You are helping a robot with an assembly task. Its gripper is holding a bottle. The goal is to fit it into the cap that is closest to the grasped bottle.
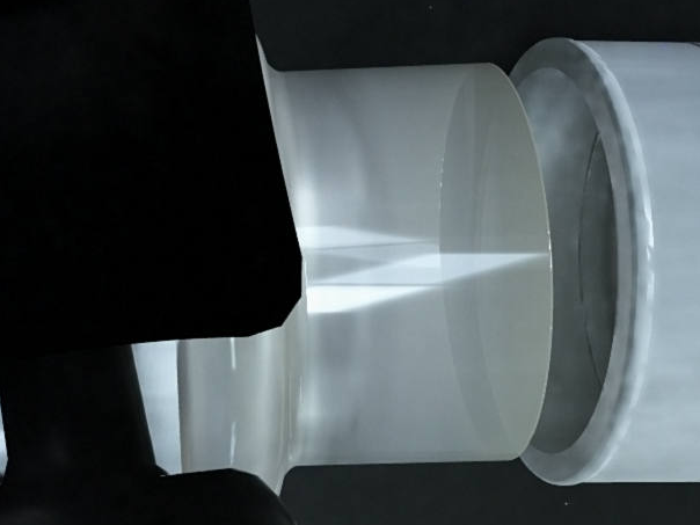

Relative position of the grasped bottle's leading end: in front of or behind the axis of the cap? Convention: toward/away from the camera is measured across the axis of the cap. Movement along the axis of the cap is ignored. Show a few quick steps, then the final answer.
Leading end at [487, 259], cap at [538, 258]
Gap along the axis ≈ 5.5 mm
Pushed straight in, it lands at [549, 259]
Its miss has a component of 11.4 px toward the viewer
Scale that way ≈ 3.94 px/mm
Offset = 11.4 / 3.94 = 2.9 mm
Answer: In front
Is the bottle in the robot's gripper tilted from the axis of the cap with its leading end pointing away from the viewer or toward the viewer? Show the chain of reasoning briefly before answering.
If it were straight, the bottle would be seen about 73° from end-on
It's seen about 75° from end-on
Its back end leans 75 - 73 = 2° away from the viewer, so its leading end points toward the viewer
Answer: Toward
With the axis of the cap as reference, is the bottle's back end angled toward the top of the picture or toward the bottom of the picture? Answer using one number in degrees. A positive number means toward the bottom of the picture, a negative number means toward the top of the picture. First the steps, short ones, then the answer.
Leading end at [487, 259]
10 mm back along its center line: [374, 263]
If it were straight, that would be at [375, 259]
The difference has a component of 4.6 px toward the bottom of the picture
At about 11.17 px/mm, that's 4.6 / 11.17 = 0.4 mm
Its back end leans asin(0.4 / 10) = 2° that way, so its leading end points toward the top of the picture
Answer: 2
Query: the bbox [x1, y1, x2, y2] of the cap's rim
[481, 67, 619, 451]
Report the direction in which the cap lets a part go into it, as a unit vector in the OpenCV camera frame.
[1.00, 0.00, -0.02]
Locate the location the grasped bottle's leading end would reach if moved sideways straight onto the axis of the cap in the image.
[477, 258]
